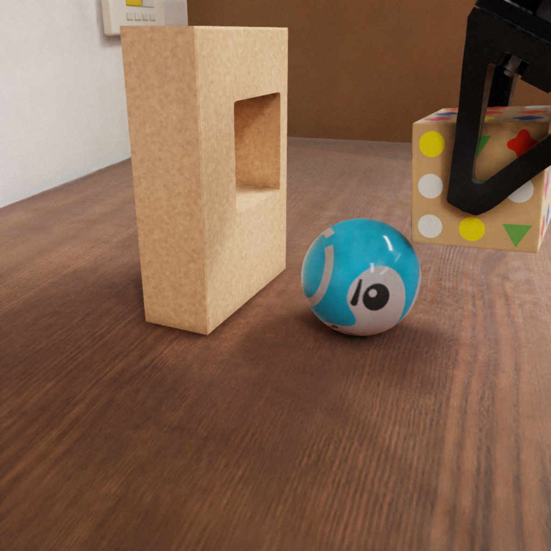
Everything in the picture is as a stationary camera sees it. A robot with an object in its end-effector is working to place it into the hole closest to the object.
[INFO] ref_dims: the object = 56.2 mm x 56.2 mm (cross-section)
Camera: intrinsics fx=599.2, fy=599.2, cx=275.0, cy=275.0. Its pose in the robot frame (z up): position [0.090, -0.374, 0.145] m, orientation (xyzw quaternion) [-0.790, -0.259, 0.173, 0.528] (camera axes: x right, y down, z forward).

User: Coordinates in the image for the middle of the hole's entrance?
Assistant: (259, 150)
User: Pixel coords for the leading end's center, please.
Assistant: (426, 172)
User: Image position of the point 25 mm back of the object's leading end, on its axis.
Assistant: (478, 174)
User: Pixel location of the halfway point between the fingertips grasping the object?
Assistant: (473, 192)
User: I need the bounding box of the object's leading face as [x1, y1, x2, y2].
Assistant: [409, 108, 441, 243]
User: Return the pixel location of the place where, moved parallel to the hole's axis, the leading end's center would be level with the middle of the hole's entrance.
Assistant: (261, 157)
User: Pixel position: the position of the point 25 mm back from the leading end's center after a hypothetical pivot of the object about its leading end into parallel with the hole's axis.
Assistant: (479, 177)
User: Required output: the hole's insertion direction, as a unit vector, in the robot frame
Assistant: [-0.98, -0.21, 0.00]
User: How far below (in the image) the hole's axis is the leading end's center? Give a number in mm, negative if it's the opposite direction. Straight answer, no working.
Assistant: +4
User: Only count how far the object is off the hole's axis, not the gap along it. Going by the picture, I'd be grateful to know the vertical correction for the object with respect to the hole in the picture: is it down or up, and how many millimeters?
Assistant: Up, 4 mm
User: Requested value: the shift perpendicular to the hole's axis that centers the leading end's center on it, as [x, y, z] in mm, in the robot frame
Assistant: [0.7, -3.0, 4.4]
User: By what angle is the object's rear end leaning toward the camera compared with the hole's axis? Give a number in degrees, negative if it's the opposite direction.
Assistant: +5
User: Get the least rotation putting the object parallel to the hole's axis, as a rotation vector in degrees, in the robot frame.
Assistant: [-1, 5, 4]
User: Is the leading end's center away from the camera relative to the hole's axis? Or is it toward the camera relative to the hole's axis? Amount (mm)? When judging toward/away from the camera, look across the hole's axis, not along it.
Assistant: 4 mm away
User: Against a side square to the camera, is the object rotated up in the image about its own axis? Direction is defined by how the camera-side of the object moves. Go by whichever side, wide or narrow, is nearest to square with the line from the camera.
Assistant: no
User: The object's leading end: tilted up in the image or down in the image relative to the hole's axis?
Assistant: down
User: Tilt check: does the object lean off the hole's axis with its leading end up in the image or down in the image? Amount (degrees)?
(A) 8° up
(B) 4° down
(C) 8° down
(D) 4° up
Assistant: B
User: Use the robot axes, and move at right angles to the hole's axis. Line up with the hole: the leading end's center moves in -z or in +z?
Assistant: +z
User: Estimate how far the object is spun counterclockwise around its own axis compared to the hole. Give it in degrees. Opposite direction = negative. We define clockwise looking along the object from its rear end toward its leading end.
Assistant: +1
